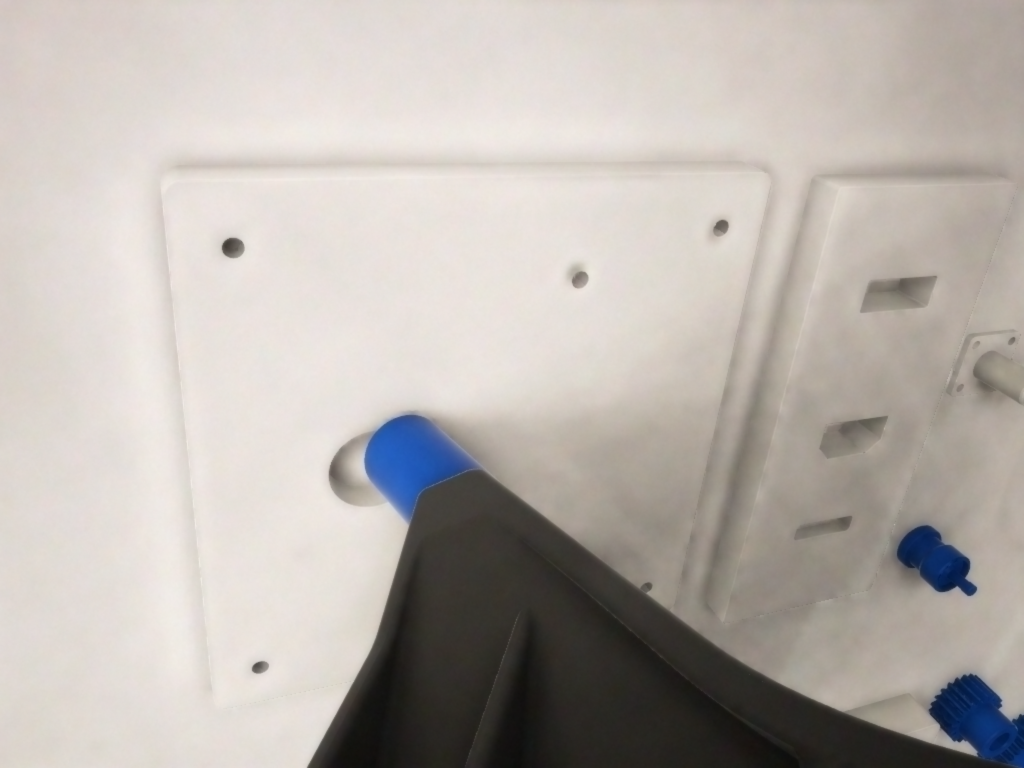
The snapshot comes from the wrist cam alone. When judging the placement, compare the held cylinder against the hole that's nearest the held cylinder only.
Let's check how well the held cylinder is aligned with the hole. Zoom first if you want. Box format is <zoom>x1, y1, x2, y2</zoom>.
<zoom>280, 350, 510, 580</zoom>
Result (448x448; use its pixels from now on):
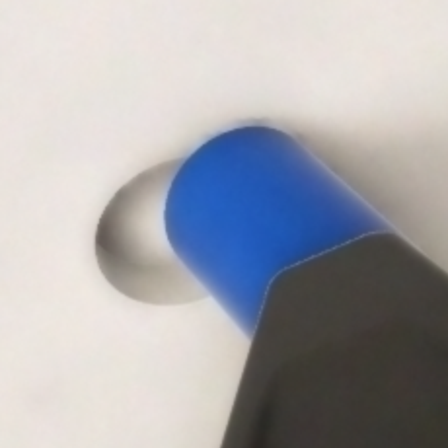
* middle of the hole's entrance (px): [183, 233]
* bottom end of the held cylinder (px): [240, 201]
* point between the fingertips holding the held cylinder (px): [401, 304]
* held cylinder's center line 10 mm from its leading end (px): [283, 244]
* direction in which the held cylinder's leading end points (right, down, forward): [-0.49, -0.33, 0.81]
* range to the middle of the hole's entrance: 16.9 cm
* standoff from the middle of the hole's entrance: 2.4 mm
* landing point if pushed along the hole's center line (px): [234, 188]

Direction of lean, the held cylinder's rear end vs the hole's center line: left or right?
right

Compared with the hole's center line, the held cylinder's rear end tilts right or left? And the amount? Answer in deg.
right, 10°

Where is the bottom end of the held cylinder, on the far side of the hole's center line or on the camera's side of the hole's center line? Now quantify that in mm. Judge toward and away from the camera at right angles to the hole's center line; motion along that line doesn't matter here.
camera's side, 2.5 mm

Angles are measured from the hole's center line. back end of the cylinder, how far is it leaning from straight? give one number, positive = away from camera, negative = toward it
-4°

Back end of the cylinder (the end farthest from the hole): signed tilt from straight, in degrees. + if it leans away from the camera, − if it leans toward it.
-4°
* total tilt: 11°
